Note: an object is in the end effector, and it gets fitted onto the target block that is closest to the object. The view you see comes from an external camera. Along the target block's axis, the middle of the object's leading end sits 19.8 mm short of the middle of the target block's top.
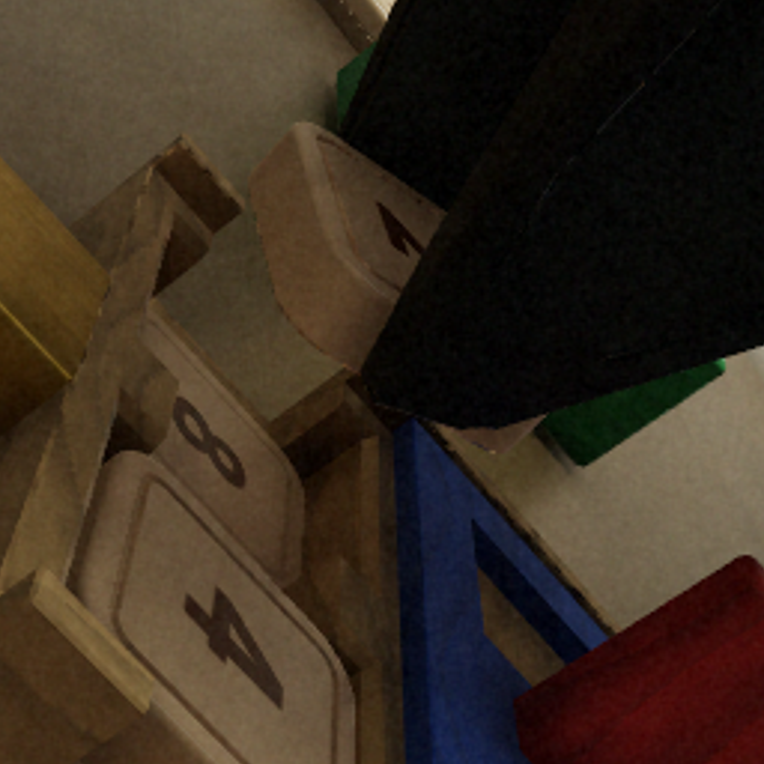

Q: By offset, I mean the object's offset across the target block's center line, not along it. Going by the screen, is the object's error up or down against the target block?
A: The error is up on the screen.
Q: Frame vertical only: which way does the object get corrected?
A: Toward the bottom
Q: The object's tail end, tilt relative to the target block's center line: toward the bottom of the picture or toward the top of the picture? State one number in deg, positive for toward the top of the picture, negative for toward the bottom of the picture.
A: 9
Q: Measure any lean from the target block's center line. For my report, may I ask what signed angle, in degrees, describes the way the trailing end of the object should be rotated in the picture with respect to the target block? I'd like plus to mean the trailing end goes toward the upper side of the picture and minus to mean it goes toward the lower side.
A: -9°
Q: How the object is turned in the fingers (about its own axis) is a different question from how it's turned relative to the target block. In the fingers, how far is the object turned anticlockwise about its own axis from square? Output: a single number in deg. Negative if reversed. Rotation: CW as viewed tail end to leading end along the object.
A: 2
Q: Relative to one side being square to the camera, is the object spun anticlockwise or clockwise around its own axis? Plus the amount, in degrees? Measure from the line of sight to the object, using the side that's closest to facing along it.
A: 32 deg anticlockwise
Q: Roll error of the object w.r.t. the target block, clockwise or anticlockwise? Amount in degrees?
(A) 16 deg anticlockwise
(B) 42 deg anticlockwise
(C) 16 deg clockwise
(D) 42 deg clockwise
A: A
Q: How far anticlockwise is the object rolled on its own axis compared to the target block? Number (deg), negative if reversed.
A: 16
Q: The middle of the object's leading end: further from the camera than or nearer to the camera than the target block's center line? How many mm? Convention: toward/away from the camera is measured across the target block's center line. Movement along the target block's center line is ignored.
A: 2 mm further
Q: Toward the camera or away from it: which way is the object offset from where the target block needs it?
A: Away
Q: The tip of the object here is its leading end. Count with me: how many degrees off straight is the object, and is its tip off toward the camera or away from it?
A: 6 degrees, away from the camera.
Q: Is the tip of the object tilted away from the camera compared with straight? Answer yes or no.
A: yes
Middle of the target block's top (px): (210, 443)
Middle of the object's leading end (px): (374, 312)
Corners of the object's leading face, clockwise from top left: (237, 158), (450, 297), (520, 475), (278, 330)
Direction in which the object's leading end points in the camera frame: [-0.62, 0.67, 0.41]
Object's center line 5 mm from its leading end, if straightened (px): (417, 279)
